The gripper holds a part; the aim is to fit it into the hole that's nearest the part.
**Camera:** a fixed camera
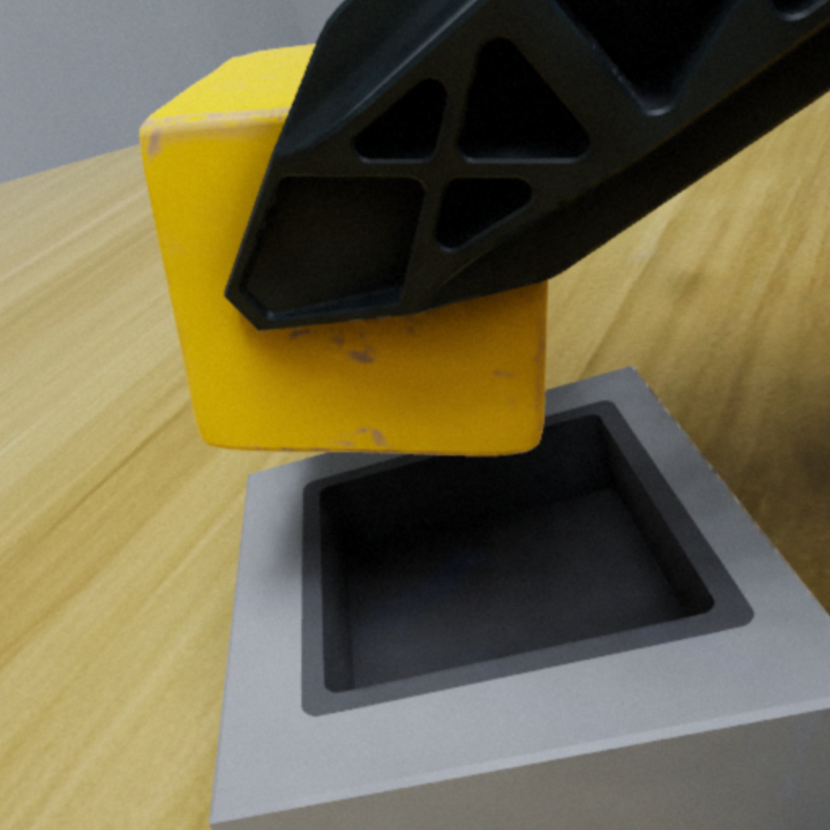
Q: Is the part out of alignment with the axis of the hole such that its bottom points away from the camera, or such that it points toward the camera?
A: away
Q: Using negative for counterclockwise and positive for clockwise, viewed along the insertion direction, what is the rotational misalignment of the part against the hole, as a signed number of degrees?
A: +11°
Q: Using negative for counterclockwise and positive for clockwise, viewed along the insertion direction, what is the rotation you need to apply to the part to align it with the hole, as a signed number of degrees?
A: -11°
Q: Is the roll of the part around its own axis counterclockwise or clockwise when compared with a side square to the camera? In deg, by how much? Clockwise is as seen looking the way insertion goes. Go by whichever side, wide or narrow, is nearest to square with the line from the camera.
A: clockwise, 9°
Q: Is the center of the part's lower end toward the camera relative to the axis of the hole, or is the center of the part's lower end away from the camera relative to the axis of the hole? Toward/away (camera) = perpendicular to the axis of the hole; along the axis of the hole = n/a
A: away
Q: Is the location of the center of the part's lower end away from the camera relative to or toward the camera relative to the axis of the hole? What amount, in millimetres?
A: away, 8.2 mm
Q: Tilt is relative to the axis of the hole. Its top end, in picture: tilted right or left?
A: right
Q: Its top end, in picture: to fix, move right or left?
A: left
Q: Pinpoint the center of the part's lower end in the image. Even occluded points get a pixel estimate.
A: (380, 374)
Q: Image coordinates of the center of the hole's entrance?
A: (477, 536)
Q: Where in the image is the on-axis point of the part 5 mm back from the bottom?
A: (377, 341)
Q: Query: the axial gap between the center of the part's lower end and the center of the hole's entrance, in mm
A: 23.9 mm
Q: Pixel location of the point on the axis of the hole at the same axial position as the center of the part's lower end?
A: (430, 388)
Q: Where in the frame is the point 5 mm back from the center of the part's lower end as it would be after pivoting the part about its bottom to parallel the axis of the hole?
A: (369, 342)
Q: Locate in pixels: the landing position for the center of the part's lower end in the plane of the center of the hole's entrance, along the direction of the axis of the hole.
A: (428, 513)
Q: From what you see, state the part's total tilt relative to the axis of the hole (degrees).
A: 13°
